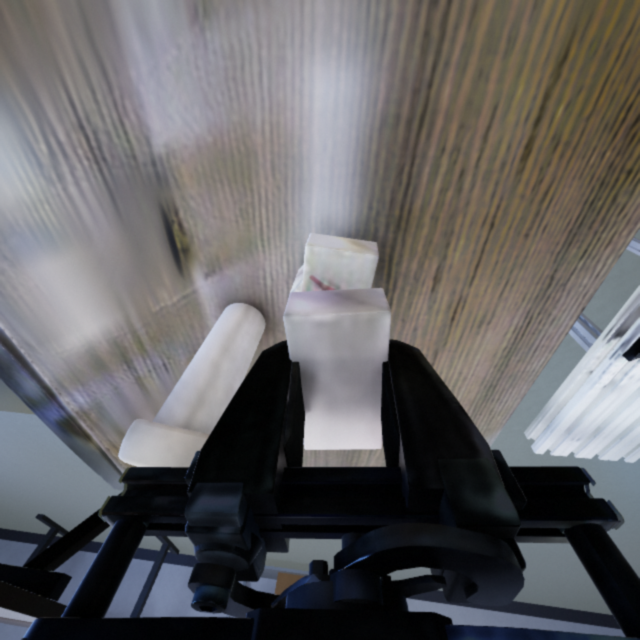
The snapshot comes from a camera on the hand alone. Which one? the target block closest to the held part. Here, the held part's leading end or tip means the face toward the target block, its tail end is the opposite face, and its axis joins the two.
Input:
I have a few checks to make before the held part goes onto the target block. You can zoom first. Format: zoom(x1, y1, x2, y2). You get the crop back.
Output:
zoom(220, 180, 530, 490)
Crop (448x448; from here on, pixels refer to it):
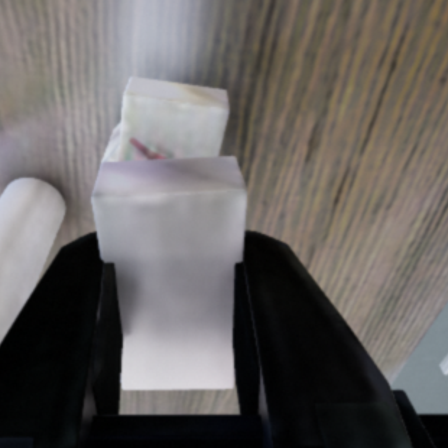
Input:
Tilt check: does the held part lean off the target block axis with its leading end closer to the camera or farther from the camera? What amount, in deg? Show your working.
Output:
If it were straight, the held part would be seen about 45° from end-on
It's seen about 40° from end-on
Its tail end leans 45 - 40 = 5° closer to the camera, so its leading end points farther from the camera
=> Farther, 5°
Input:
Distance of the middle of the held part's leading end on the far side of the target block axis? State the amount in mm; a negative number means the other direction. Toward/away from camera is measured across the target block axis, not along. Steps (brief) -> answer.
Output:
Leading end at (172, 263), target block at (162, 192)
Gap along the axis ≈ 29.0 mm
Pushed straight on, it lands at (177, 196)
Its miss has a component of 2.9 px farther from the camera
Scale that way ≈ 2.65 px/mm
Offset = 2.9 / 2.65 = 1.1 mm
=> 1.1
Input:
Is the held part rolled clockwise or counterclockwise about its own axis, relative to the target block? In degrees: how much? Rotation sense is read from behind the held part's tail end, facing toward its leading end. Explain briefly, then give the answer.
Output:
Across its leading end, its midline runs from (115, 265) to (230, 261)
Matched to the target block, that would run from (115, 257) to (229, 270)
So it's rolled about 11° counterclockwise
=> Counterclockwise, 11°
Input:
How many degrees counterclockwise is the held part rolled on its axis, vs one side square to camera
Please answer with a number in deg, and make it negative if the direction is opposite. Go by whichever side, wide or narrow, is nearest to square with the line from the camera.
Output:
1
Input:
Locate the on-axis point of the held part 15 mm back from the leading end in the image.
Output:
(173, 308)
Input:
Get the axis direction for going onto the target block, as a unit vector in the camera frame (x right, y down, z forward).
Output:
[0.10, -0.59, 0.80]
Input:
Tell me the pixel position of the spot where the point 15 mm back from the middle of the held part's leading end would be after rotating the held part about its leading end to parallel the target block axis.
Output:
(169, 311)
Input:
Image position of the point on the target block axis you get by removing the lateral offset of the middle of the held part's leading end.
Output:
(154, 258)
